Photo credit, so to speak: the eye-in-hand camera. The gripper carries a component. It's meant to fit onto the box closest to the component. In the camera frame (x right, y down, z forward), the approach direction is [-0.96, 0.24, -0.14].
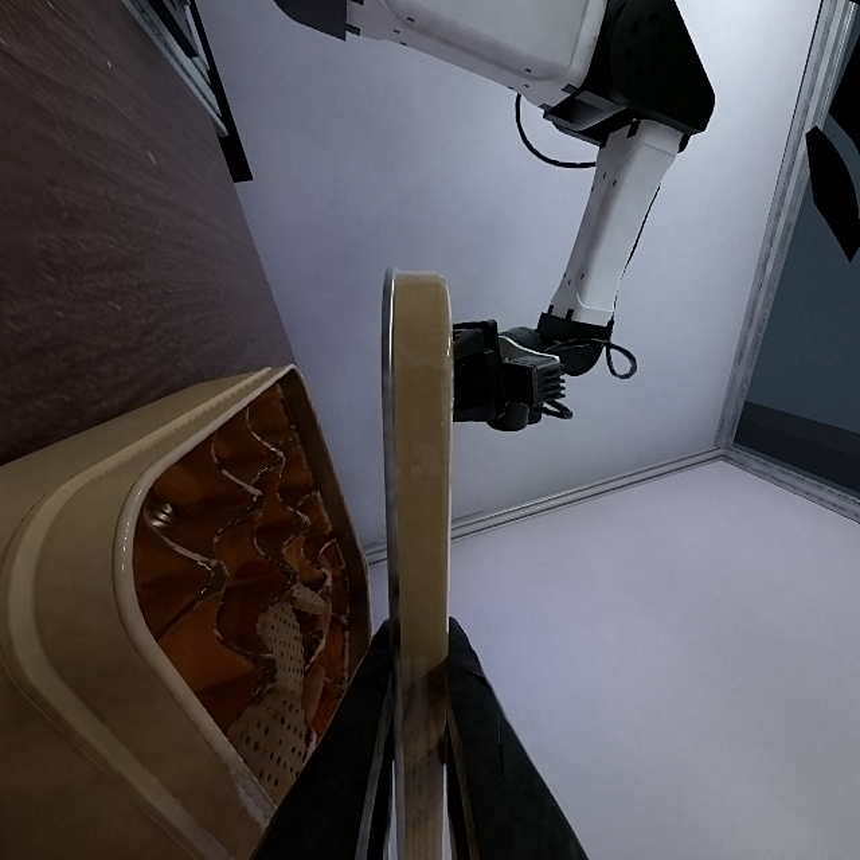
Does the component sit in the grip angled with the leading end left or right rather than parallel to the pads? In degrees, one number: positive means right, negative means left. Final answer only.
-89

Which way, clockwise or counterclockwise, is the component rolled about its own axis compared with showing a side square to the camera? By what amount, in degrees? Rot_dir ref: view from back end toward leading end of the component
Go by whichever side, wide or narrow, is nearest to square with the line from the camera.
counterclockwise, 28°

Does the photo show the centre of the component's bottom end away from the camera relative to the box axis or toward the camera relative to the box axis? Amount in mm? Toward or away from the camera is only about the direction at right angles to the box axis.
Hard to tell from this view: somewhere between 18 mm toward and 7 mm toward. I'd look again from closer, or from another side.

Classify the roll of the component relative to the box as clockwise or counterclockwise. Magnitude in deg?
clockwise, 7°

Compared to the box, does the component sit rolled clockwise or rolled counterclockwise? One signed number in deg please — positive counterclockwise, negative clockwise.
-7

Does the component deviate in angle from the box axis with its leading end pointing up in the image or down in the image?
up

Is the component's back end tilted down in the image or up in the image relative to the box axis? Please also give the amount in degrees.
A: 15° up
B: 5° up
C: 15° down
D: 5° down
C

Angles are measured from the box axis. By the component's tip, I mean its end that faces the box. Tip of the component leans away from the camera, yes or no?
Yes

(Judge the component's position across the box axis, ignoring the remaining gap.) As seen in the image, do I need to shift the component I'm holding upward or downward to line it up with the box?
downward

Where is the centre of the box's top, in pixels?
(328, 566)

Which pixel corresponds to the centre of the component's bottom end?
(405, 509)

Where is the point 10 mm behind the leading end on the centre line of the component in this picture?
(425, 509)

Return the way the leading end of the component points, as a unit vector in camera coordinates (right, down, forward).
[-1.00, 0.01, -0.04]

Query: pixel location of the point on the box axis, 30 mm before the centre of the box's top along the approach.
(388, 548)

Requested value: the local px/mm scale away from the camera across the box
0.5

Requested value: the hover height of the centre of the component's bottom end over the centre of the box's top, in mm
43 mm

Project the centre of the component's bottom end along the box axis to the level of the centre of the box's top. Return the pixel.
(318, 535)

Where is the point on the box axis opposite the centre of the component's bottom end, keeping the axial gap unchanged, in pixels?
(413, 540)
